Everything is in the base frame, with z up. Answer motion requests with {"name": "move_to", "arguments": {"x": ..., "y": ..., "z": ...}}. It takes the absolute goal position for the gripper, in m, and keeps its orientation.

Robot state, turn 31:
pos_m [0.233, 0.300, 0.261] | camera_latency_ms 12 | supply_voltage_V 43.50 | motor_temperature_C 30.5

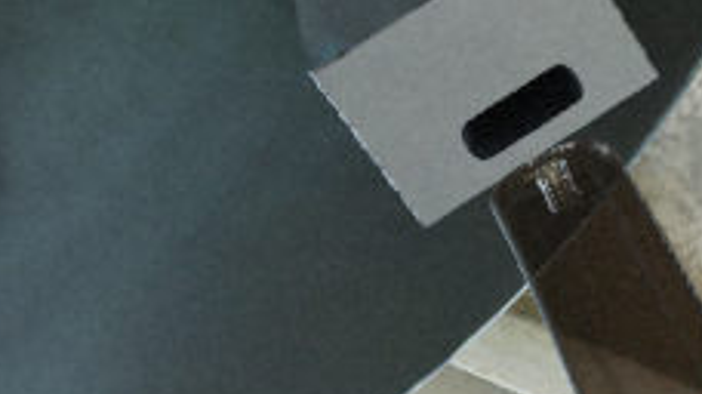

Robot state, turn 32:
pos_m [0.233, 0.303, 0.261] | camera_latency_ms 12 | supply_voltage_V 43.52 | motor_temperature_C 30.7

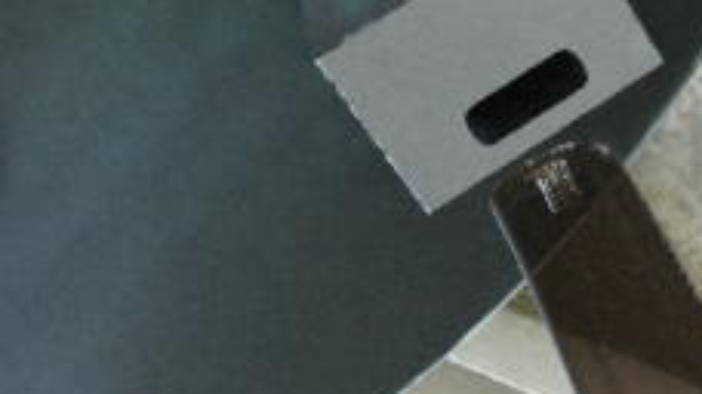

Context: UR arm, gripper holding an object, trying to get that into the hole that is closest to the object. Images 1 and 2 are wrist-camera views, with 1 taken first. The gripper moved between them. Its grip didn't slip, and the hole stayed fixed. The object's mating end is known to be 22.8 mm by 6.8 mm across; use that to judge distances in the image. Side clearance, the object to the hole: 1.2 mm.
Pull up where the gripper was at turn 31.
[0.233, 0.300, 0.261]
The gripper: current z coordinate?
0.261 m
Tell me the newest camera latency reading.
12 ms
